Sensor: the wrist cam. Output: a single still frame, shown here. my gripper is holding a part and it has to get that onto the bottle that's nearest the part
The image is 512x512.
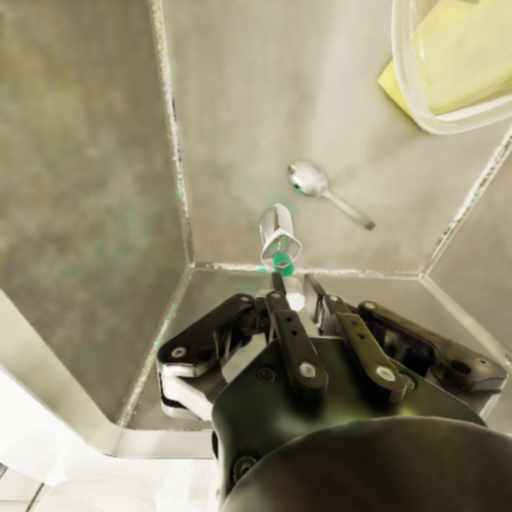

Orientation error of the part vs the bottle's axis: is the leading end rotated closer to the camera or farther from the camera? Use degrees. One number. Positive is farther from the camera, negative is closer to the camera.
-0.6

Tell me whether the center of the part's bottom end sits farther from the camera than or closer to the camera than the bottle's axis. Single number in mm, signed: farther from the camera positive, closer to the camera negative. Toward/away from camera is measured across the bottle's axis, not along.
-3.2

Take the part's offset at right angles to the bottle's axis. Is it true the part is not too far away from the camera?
Yes
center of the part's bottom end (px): (287, 287)
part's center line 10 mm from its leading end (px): (289, 295)
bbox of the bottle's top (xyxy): [273, 261, 294, 277]
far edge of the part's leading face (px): (289, 297)
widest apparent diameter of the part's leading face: 28 px
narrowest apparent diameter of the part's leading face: 20 px
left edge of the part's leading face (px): (274, 290)
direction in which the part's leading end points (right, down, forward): [-0.03, -0.56, 0.83]
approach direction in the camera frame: [-0.01, -0.56, 0.83]
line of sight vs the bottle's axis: 38.1 deg
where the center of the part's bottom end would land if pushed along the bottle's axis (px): (283, 266)
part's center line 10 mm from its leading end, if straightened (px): (289, 295)
